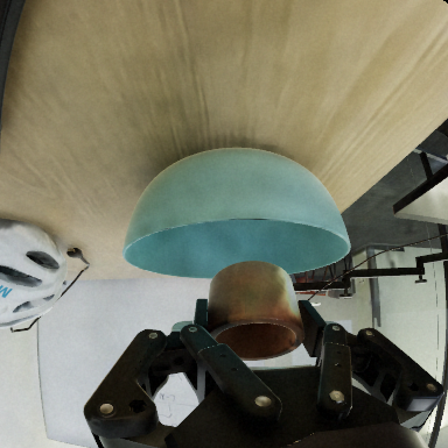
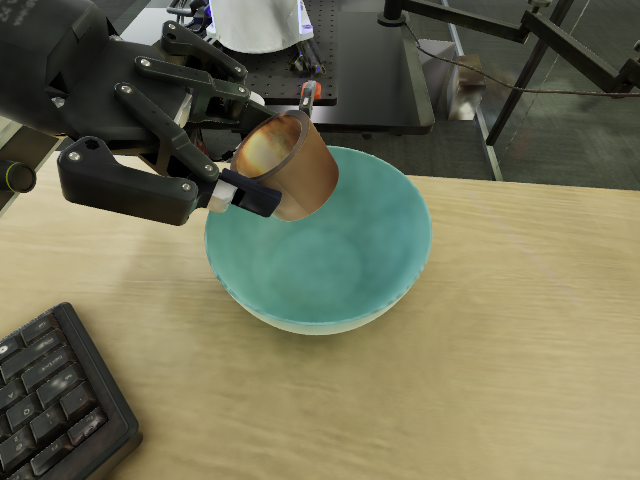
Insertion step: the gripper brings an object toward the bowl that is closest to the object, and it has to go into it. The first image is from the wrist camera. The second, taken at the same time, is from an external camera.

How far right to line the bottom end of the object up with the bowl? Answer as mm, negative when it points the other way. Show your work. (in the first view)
Leading end at (250, 286), bowl at (237, 260)
Gap along the axis ≈ 22.1 mm
Pushed straight in, it lands at (249, 256)
Its miss has a component of 12.4 px right
Scale that way ≈ 1.34 px/mm
Offset = 12.4 / 1.34 = 9.3 mm
Answer: -9.3

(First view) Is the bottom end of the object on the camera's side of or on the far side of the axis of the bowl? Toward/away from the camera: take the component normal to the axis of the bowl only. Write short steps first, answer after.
The first view: leading end at (250, 286), bowl at (237, 260)
The second view: leading end at (304, 188), bowl at (319, 218)
Let g be the gap along the axis, d the offset away from the first view's camera, and s the offset to the right in the first view
s ≈ 9.3 mm
In the first view it looks 19.1 mm out along the axis: 0.97 g + 0.22 d - 0.01 s = 19.1
In the second view it looks -10.8 mm across the axis (right is positive): 1.0 d - 0.04 s = -10.8
Solving: g = 22.2 mm, d = -10.4 mm
Answer: Camera's side

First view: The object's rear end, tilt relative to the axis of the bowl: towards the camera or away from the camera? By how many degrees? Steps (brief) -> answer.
If it were straight, the object would be seen about 83° from end-on
It's seen about 53° from end-on
Its rear end leans 83 - 53 = 30° towards the camera, so its leading end points away from the camera
Answer: 30° towards
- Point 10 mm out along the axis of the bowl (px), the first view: (237, 273)
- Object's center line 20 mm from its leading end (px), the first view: (252, 310)
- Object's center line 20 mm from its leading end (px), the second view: (288, 170)
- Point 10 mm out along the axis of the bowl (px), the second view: (319, 209)
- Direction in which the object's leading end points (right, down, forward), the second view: [0.50, 0.51, 0.70]
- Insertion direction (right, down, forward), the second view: [0.00, 0.59, 0.81]
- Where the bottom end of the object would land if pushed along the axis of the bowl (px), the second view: (305, 209)

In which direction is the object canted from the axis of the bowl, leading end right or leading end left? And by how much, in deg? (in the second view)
30° right

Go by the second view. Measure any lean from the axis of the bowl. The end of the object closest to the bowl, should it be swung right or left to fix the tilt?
It should be swung left.
